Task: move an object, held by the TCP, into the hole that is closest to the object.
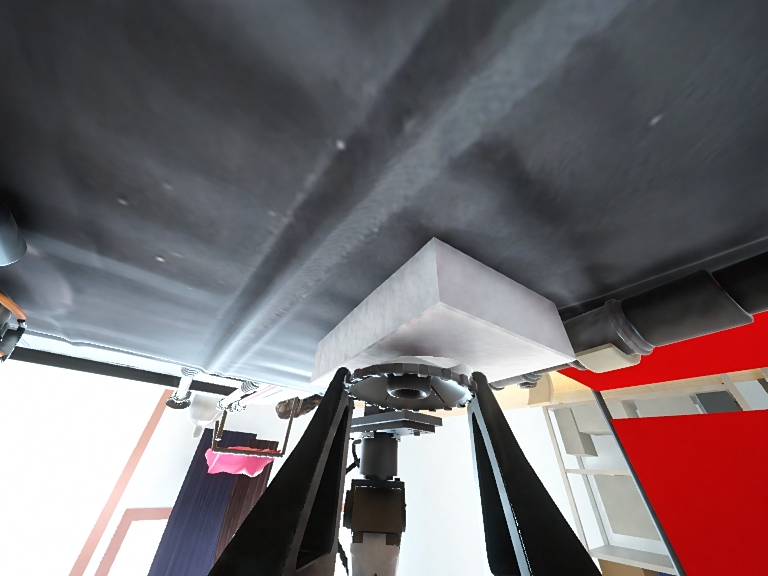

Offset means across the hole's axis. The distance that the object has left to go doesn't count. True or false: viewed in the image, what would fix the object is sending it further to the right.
True

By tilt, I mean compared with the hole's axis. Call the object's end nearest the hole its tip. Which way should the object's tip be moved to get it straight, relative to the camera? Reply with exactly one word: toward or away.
toward

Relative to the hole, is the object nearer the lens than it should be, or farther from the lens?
Nearer

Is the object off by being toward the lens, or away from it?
Toward the lens, 21 mm.
